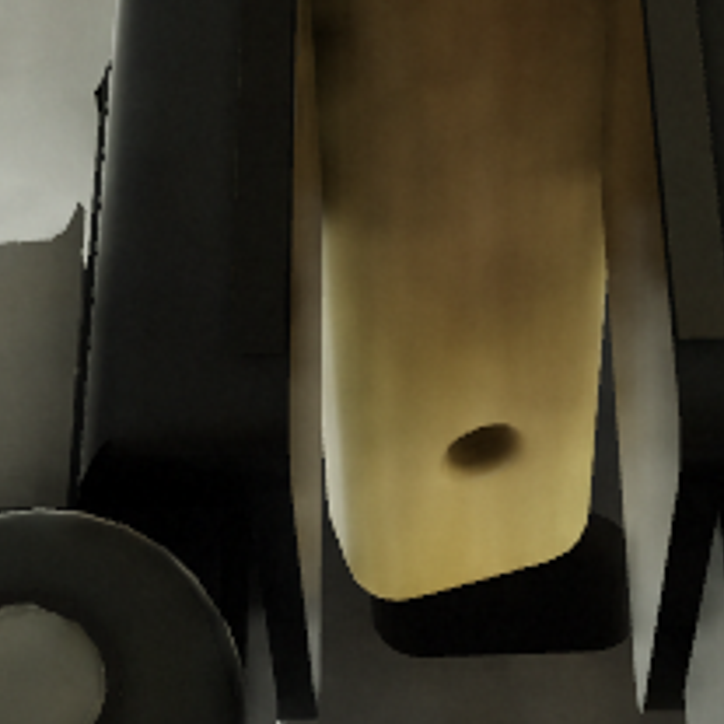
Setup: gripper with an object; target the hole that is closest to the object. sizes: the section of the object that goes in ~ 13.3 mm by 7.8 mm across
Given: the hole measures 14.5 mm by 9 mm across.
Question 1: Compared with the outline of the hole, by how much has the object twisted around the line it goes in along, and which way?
Anticlockwise, 15°.

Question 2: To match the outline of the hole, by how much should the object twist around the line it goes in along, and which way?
Clockwise, 15°.

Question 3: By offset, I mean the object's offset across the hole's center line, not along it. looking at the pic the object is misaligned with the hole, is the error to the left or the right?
to the left

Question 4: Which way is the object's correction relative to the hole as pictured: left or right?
Right
